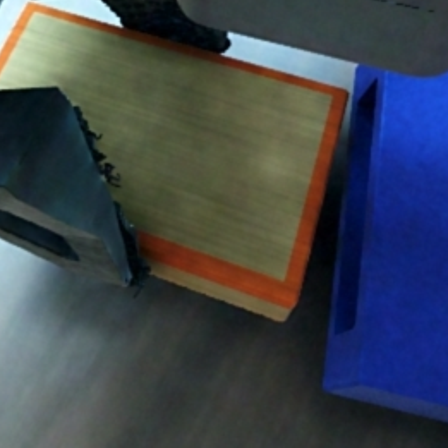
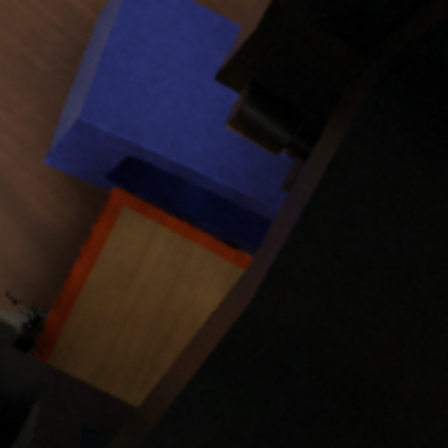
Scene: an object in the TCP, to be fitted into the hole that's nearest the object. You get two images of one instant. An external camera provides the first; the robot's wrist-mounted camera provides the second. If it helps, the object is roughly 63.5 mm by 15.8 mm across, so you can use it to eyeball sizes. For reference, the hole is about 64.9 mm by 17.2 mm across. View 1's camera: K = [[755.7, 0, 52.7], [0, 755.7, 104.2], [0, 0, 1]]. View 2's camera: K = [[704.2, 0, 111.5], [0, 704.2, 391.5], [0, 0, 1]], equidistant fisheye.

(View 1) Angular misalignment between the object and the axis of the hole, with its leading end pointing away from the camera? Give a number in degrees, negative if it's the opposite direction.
-7
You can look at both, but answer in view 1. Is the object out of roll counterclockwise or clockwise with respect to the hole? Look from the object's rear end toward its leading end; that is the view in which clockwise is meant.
Counterclockwise
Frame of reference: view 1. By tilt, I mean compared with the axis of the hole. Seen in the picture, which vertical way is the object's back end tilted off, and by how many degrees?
Up, 6°
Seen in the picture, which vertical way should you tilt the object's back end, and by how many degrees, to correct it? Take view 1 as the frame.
Down, 6°
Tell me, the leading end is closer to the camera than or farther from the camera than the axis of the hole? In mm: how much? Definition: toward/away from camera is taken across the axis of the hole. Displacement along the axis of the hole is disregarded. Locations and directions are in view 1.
Farther, 1.8 mm
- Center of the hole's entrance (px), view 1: [356, 202]
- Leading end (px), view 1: [319, 201]
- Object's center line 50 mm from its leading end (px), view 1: [134, 142]
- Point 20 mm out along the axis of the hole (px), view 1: [276, 186]
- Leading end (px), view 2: [225, 254]
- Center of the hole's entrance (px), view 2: [234, 219]
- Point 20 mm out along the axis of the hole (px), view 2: [215, 294]
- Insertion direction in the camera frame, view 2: [0.28, -0.95, 0.13]
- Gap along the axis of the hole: 8.5 mm
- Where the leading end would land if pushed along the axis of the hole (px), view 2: [232, 223]
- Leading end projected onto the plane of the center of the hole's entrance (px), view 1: [353, 208]
